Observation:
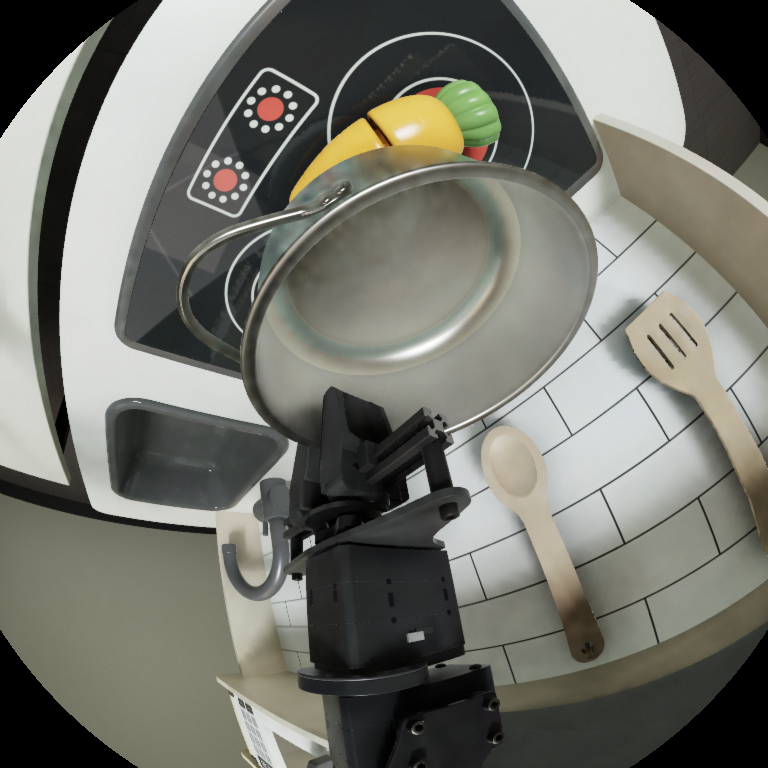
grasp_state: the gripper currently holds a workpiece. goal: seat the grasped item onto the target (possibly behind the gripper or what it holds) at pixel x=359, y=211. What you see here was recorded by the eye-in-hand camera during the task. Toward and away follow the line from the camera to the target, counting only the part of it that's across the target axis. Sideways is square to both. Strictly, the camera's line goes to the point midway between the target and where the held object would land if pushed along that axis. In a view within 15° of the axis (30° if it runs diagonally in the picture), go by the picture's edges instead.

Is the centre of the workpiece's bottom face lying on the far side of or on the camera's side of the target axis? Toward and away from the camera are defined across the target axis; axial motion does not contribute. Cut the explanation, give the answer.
Far side

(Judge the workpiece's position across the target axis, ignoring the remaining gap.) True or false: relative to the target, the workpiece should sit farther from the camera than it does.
False

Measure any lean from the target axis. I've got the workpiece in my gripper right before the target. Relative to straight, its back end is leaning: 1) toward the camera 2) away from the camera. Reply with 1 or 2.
2

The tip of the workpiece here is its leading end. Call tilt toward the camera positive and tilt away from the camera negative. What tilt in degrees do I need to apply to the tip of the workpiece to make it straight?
-2°

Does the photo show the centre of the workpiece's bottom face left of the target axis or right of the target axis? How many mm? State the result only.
0 mm

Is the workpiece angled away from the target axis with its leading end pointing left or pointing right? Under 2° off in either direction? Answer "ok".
ok

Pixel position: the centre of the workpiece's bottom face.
x=394, y=269

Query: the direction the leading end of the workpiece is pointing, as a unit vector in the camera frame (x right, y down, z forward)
[-0.29, -0.78, 0.56]

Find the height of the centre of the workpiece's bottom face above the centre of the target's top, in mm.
39

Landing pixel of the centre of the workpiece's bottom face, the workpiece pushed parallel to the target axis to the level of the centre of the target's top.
x=372, y=231
